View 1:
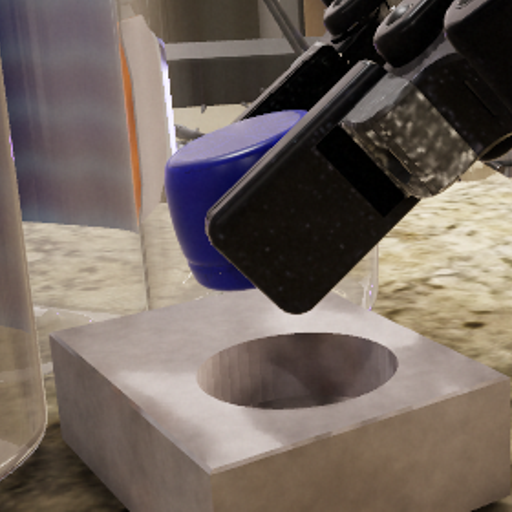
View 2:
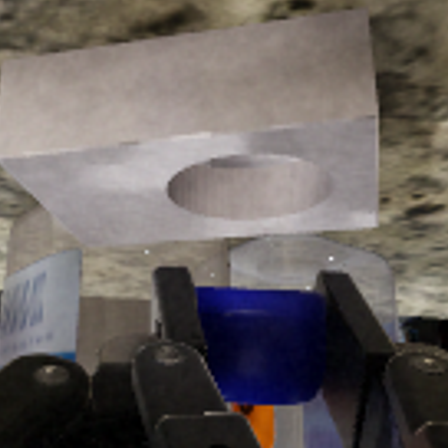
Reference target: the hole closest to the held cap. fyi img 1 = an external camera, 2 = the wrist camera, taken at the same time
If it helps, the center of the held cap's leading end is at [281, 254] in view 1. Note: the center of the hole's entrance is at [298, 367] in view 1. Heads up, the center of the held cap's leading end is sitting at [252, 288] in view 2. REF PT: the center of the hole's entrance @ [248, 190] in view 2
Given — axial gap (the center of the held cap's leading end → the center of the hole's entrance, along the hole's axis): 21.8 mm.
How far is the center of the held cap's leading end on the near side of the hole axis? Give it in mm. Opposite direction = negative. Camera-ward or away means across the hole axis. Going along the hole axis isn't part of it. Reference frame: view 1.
+0.7
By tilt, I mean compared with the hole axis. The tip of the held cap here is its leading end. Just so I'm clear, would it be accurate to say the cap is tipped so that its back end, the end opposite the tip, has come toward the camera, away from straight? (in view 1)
Yes
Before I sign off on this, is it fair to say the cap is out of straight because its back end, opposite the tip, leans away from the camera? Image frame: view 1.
No
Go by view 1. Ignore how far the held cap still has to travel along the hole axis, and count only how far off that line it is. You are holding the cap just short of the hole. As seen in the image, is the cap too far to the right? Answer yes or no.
No
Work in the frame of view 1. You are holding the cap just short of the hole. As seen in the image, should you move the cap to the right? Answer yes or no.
Yes
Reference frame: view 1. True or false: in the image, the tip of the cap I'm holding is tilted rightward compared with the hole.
True
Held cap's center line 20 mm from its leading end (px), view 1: [241, 149]
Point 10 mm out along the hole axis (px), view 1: [295, 315]
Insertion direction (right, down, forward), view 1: [0.02, 0.96, 0.28]
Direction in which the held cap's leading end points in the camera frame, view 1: [0.28, 0.89, 0.35]
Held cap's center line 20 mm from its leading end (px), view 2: [250, 384]
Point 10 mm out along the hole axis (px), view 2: [250, 232]
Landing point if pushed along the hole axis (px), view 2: [249, 193]
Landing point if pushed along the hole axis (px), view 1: [288, 369]
